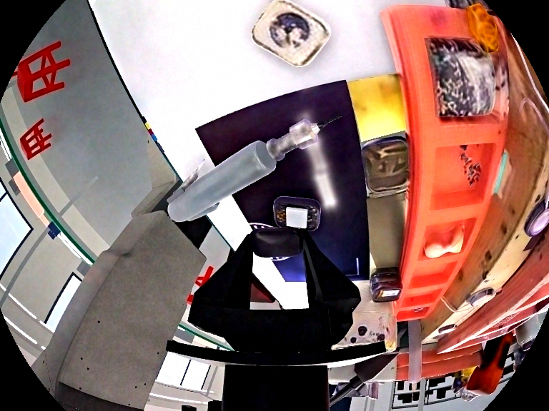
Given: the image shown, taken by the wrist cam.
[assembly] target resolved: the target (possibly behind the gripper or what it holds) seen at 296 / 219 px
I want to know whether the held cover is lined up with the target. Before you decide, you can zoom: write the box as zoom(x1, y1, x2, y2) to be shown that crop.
zoom(210, 170, 330, 290)
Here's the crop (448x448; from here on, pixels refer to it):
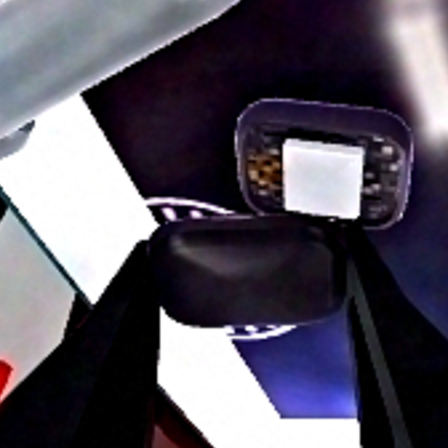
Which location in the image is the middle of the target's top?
(321, 185)
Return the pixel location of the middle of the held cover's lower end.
(249, 270)
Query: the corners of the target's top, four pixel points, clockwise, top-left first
(281, 145), (363, 155), (358, 222), (283, 211)
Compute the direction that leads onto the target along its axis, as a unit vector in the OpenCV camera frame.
[0.24, -0.66, 0.71]
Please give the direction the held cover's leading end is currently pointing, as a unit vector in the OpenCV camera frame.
[0.01, -0.65, 0.76]
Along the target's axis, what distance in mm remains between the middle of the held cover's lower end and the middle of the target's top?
35.4 mm
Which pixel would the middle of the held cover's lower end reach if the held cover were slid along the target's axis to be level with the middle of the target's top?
(282, 159)
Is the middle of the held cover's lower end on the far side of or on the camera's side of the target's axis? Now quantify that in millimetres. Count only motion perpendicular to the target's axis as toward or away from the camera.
Camera's side, 5.6 mm
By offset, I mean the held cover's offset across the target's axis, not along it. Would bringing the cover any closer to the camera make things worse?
Yes
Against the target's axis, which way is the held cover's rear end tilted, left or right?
Right
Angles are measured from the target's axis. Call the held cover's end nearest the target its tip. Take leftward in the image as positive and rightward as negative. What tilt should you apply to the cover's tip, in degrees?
-12.7°
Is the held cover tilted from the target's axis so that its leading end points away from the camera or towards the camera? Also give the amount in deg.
Away, 3.8 degrees
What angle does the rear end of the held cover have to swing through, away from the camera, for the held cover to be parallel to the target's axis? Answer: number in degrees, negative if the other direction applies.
+3.8
